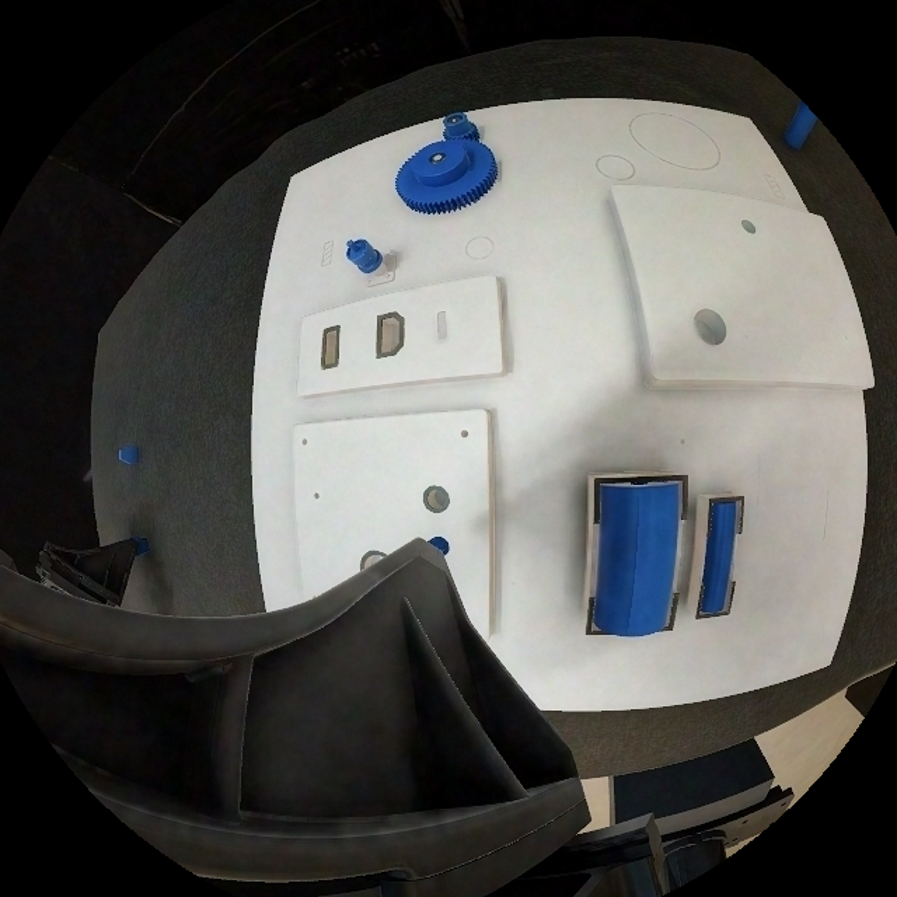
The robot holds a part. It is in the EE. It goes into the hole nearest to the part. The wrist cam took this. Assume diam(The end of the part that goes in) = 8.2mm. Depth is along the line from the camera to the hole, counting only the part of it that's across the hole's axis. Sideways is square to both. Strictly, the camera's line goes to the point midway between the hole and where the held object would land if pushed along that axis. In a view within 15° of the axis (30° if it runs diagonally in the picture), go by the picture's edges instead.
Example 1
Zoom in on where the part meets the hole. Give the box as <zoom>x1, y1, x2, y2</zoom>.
<zoom>360, 450, 510, 600</zoom>
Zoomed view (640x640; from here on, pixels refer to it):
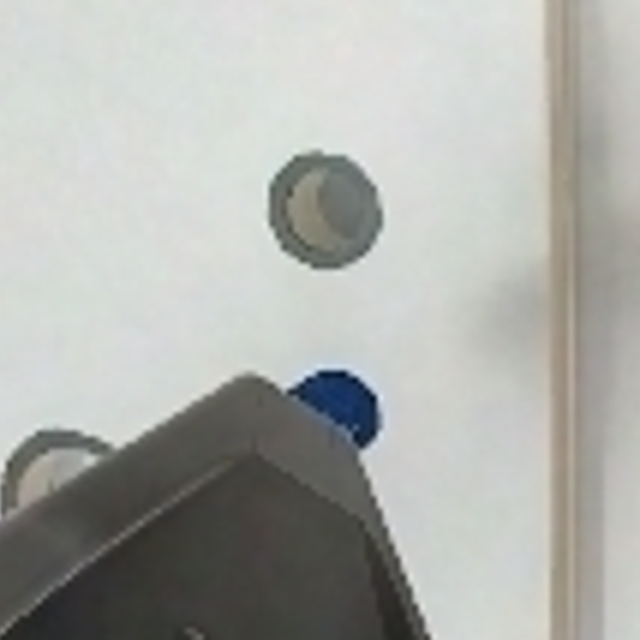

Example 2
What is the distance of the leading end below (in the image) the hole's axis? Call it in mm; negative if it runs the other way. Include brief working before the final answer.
Leading end at (338, 412), hole at (323, 211)
Gap along the axis ≈ 23.8 mm
Pushed straight in, it lands at (414, 355)
Its miss has a component of 170.4 px down in the image
Scale that way ≈ 9.54 px/mm
Offset = 170.4 / 9.54 = 17.9 mm
=> 17.9

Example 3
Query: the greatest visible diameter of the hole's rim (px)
84

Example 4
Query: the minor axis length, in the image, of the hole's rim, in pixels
78

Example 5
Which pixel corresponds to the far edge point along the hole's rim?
(289, 230)

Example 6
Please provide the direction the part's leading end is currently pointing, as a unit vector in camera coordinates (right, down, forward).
[0.32, 0.02, 0.95]
